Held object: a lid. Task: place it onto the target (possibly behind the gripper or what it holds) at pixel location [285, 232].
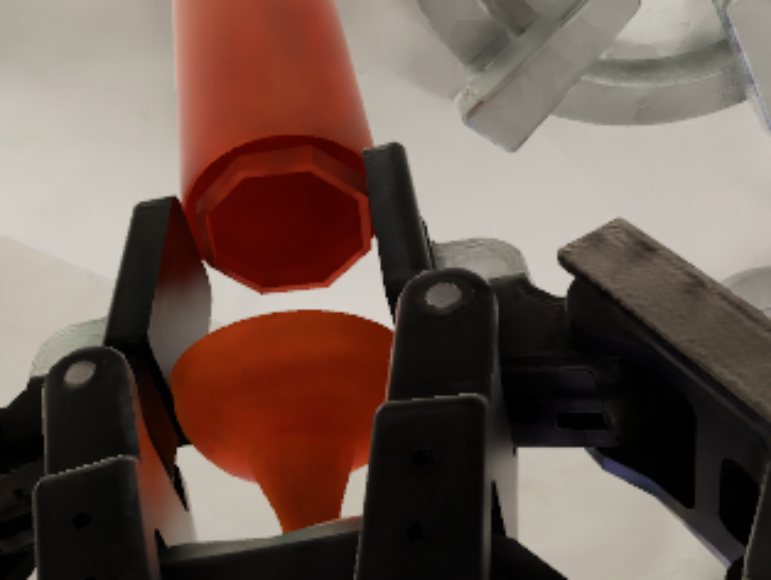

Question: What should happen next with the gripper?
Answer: Tilt the lid's rear end 6° to the near side, pivoting on its leading end. Then guide it straight on.
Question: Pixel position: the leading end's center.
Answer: (292, 381)
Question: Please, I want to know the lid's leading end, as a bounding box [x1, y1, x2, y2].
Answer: [168, 306, 416, 443]
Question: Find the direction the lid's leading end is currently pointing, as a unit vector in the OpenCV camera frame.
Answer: [-0.04, -0.64, 0.77]
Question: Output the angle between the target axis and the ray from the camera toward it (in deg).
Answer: 43
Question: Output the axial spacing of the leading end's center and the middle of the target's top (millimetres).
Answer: 31
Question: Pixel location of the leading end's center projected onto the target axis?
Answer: (291, 377)
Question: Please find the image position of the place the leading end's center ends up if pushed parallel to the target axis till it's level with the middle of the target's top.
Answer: (286, 235)
